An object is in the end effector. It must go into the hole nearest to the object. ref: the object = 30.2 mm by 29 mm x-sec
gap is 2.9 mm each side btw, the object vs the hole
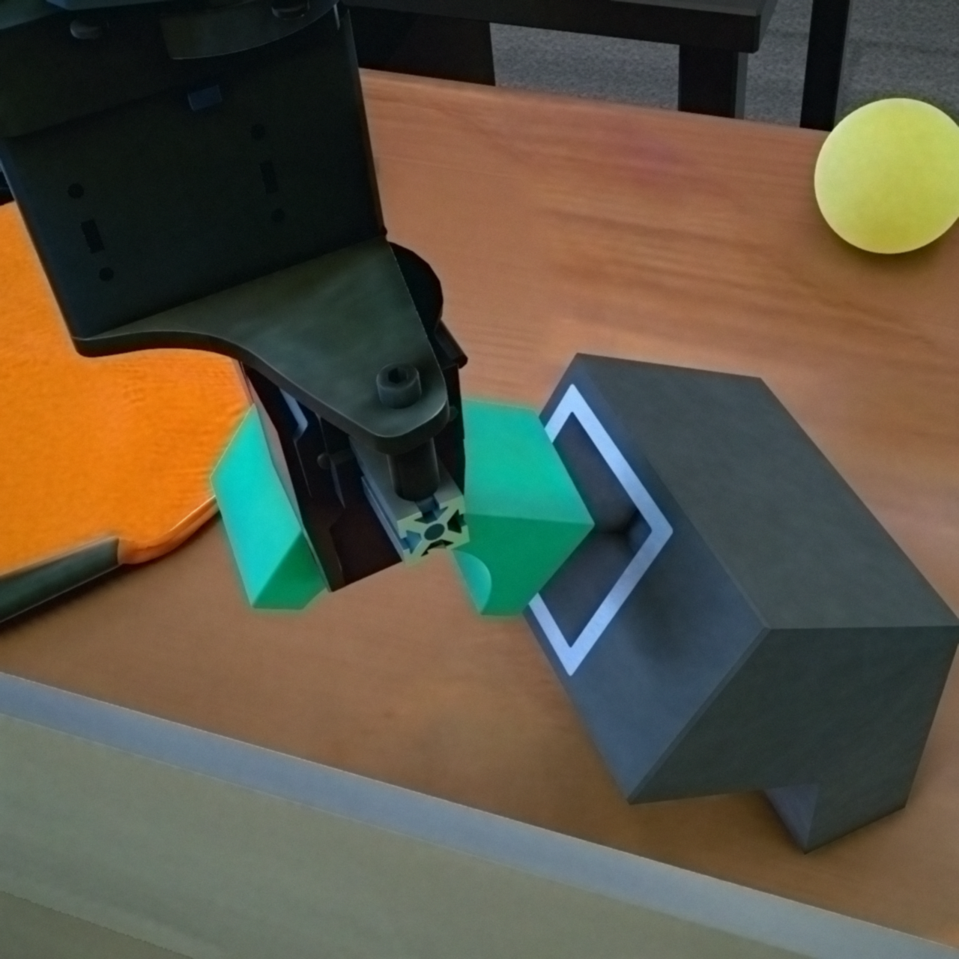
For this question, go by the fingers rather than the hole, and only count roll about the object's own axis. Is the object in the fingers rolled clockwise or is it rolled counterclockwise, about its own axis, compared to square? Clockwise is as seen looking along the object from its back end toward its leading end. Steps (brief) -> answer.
Across its leading end, its midline runs from (499, 457) to (556, 572)
Square in the fingers, that would run from (495, 464) to (561, 565)
So it's rolled about 8° clockwise
Answer: Clockwise
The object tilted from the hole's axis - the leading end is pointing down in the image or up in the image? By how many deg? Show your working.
Leading end at (527, 512)
50 mm back along its center line: (310, 493)
If it were straight, that would be at (305, 502)
The difference has a component of 9.2 px up in the image
At about 5.62 px/mm, that's 9.2 / 5.62 = 1.6 mm
Its back end leans asin(1.6 / 50) = 2° that way, so its leading end points down in the image
Answer: 2° down
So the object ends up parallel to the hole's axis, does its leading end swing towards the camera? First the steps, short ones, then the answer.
Leading end at (527, 512)
50 mm back along its center line: (310, 493)
If it were straight, that would be at (305, 502)
The difference has a component of 5.0 px towards the camera
At about 2.68 px/mm, that's 5.0 / 2.68 = 1.9 mm
Its back end leans asin(1.9 / 50) = 2° that way, so its leading end points away from the camera
Answer: Yes
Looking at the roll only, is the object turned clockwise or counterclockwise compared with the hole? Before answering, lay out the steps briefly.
Across its leading end, its midline runs from (499, 457) to (556, 572)
Matched to the hole, that would run from (496, 462) to (560, 567)
So it's rolled about 5° clockwise
Answer: Clockwise
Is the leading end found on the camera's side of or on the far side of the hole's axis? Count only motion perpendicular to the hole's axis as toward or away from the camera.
Camera's side
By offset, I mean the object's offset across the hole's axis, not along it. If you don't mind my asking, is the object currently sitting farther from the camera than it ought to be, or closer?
closer
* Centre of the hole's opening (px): (571, 528)
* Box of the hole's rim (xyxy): [500, 410, 652, 648]
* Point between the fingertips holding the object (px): (356, 502)
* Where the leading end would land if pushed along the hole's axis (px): (588, 515)
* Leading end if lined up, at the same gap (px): (510, 526)
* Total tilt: 3°
